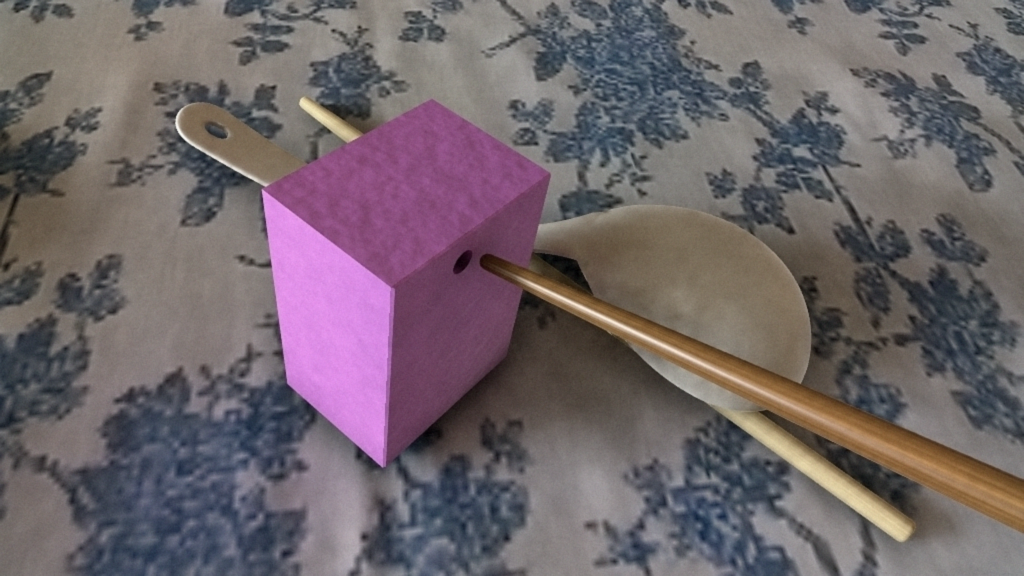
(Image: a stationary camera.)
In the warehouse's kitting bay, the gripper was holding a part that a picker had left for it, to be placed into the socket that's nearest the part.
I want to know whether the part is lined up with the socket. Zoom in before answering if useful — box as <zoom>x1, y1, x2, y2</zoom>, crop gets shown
<zoom>390, 180, 570, 360</zoom>
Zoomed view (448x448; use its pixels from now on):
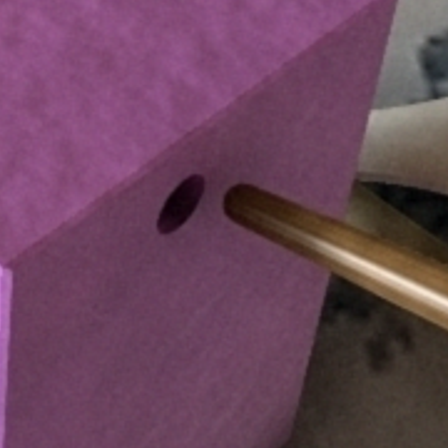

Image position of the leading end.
[232, 198]

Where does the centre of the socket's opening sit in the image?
[181, 204]

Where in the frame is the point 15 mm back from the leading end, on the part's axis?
[393, 272]

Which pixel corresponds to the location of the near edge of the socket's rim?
[169, 196]

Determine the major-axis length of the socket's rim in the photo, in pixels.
72 px

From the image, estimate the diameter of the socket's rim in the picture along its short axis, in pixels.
29 px

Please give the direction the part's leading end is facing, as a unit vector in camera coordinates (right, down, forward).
[-0.76, -0.36, 0.55]

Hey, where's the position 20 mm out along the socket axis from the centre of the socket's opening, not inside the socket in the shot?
[401, 361]

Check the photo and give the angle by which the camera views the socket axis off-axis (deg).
66°

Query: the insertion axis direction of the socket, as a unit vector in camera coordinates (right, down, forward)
[-0.77, -0.55, 0.33]

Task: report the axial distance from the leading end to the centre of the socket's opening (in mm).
1.5 mm

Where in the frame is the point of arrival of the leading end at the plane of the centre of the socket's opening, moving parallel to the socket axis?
[217, 188]

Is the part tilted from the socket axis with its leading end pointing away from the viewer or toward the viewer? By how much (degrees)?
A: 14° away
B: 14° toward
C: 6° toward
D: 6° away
A

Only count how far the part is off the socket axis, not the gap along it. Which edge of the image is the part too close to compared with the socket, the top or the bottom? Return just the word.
top

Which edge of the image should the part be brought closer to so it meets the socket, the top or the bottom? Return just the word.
bottom

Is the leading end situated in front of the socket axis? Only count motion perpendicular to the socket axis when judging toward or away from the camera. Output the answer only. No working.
no

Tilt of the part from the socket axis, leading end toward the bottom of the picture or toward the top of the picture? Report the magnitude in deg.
down, 8°

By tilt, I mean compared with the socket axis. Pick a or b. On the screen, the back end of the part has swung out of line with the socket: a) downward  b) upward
b
